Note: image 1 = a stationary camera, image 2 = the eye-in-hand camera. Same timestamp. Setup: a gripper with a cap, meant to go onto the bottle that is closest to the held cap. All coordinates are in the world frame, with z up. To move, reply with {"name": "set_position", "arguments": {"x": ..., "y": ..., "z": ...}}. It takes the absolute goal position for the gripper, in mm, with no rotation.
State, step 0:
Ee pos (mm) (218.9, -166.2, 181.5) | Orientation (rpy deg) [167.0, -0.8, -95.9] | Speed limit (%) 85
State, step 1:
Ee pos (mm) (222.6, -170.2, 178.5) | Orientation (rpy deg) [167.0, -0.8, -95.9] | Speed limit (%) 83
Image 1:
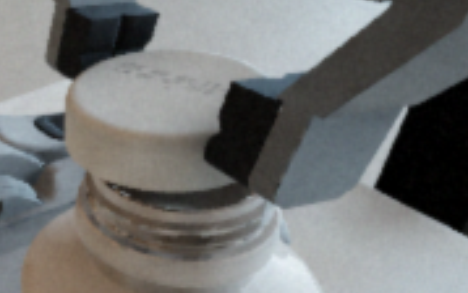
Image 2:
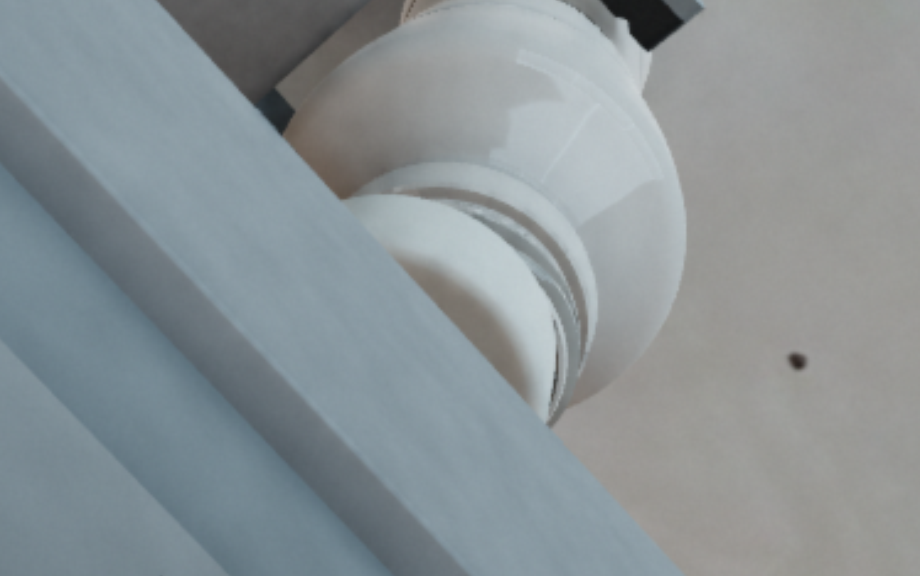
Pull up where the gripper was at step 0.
(218.9, -166.2, 181.5)
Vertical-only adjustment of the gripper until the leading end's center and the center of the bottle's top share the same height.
{"name": "set_position", "arguments": {"x": 222.6, "y": -170.2, "z": 175.3}}
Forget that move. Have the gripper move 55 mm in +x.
{"name": "set_position", "arguments": {"x": 277.6, "y": -170.2, "z": 178.5}}
